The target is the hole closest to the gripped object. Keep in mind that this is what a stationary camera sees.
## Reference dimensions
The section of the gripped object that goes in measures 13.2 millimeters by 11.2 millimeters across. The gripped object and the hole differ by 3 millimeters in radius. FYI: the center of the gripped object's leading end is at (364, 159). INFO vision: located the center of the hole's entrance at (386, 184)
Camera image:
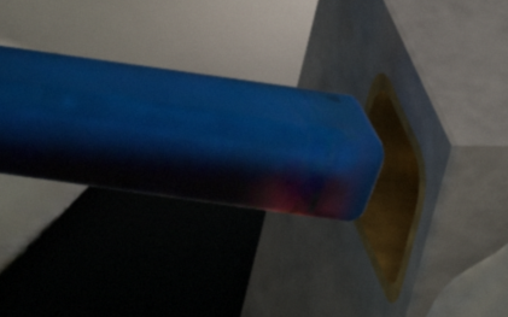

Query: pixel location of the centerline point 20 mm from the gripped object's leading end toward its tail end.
(205, 137)

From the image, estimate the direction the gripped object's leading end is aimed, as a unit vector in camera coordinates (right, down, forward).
[0.90, 0.13, 0.42]

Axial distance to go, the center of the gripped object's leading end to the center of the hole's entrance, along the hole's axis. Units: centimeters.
0.43 cm

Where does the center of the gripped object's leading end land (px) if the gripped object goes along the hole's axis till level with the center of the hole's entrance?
(399, 160)

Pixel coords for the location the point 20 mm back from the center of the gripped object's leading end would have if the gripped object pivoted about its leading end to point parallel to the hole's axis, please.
(196, 158)

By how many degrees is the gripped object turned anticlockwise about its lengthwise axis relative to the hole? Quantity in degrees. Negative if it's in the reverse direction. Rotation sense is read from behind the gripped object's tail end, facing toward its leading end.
6

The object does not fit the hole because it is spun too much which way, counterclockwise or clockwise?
counterclockwise

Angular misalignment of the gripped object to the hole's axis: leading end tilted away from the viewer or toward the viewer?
away

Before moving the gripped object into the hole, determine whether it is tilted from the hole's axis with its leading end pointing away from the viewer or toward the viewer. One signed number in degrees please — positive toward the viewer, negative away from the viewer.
-7

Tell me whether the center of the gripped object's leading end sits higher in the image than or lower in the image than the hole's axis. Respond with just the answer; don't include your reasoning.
higher

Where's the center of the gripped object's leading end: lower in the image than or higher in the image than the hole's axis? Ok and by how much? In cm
higher, 0.28 cm

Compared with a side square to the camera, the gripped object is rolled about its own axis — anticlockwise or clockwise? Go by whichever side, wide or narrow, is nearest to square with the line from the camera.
clockwise

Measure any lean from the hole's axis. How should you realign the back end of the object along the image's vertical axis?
Tilt it down

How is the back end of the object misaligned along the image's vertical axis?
Tilted up

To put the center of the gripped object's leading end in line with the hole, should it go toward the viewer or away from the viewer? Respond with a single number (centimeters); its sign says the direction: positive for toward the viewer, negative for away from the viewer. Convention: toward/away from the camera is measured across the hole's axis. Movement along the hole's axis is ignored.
-0.45

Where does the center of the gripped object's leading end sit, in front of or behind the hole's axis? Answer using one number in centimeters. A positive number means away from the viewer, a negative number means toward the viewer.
-0.45
